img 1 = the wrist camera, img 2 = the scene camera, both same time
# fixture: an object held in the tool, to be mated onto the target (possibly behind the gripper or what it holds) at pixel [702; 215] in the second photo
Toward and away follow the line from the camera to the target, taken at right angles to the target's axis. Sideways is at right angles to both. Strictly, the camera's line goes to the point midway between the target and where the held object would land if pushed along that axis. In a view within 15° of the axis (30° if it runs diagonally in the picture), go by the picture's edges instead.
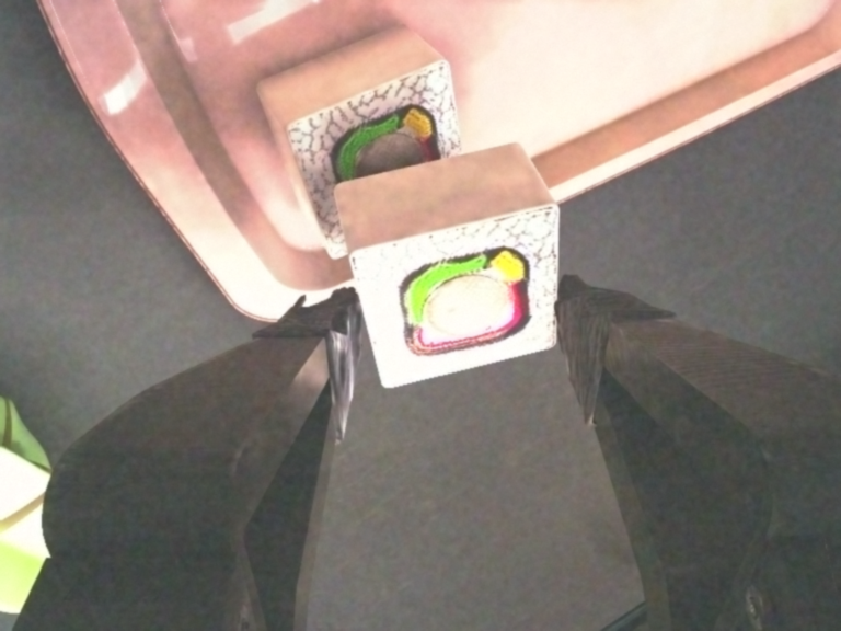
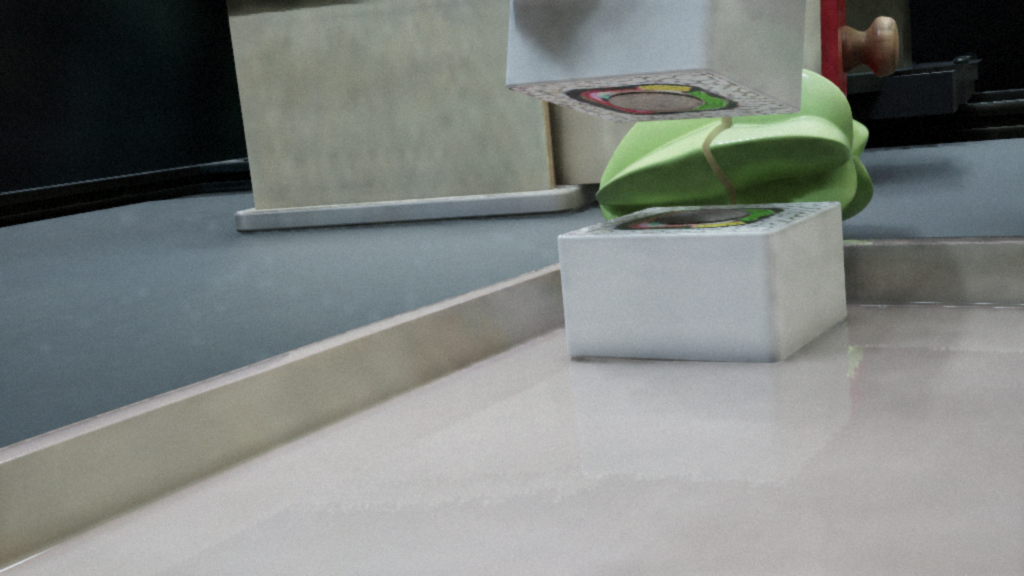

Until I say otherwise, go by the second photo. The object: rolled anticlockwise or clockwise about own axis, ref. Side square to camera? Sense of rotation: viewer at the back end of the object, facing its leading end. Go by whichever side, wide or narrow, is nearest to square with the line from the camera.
clockwise
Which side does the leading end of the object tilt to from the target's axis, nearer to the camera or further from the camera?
nearer
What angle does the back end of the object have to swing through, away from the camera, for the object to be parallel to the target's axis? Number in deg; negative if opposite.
-12
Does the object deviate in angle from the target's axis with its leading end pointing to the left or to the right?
left
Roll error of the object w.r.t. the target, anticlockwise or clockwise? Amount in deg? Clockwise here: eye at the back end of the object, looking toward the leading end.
clockwise, 3°
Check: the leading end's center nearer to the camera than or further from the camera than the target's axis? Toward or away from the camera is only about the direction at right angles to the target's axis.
further
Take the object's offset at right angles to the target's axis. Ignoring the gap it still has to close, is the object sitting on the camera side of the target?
No
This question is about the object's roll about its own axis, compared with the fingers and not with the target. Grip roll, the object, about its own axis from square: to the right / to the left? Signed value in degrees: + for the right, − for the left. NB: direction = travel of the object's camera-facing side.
+6
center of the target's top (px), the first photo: (387, 167)
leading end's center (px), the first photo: (437, 236)
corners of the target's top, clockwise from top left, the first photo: (283, 127), (451, 56), (472, 199), (332, 264)
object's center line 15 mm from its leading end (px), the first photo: (455, 284)
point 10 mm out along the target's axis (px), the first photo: (407, 191)
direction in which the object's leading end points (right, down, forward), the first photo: [-0.21, -0.69, 0.69]
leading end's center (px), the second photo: (655, 103)
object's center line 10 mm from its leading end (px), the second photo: (658, 44)
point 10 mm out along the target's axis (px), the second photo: (697, 155)
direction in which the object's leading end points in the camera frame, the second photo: [-0.06, 1.00, -0.02]
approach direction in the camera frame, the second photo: [0.10, 0.98, 0.16]
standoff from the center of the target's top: 19 mm
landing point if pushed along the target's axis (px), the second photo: (663, 217)
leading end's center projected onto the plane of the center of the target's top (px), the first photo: (398, 188)
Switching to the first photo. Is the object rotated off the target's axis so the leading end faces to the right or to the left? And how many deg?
right, 12°
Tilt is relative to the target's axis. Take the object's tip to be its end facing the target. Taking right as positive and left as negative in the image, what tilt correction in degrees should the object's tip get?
-12°
